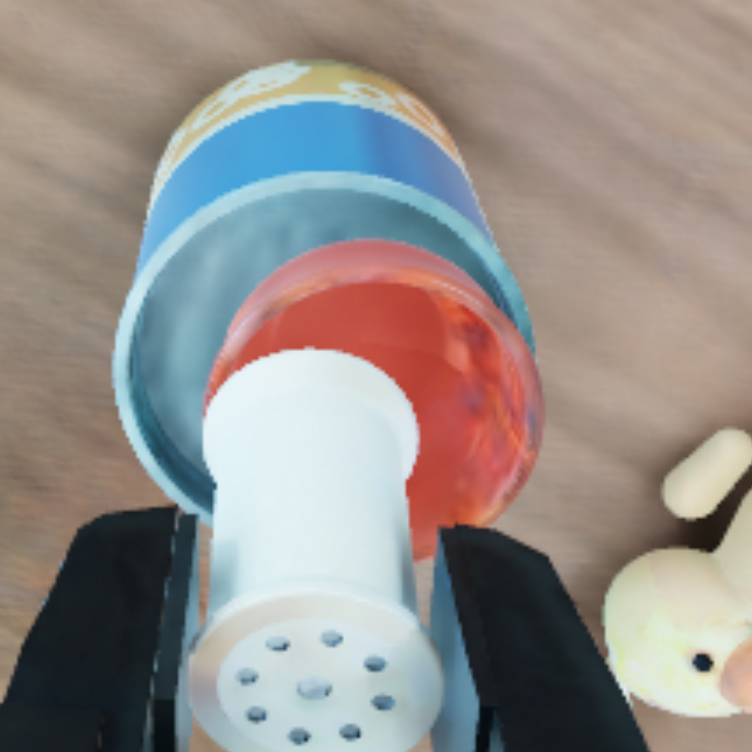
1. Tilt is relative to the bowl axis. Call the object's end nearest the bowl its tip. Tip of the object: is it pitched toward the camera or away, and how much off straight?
Toward, 9°
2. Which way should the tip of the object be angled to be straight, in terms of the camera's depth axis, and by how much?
Away from the camera, 9°
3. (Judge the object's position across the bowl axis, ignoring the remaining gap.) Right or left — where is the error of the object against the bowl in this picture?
Left
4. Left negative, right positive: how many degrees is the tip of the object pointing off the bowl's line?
2°
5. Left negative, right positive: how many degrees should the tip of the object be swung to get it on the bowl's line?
-2°
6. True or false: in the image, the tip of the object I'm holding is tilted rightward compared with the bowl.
True
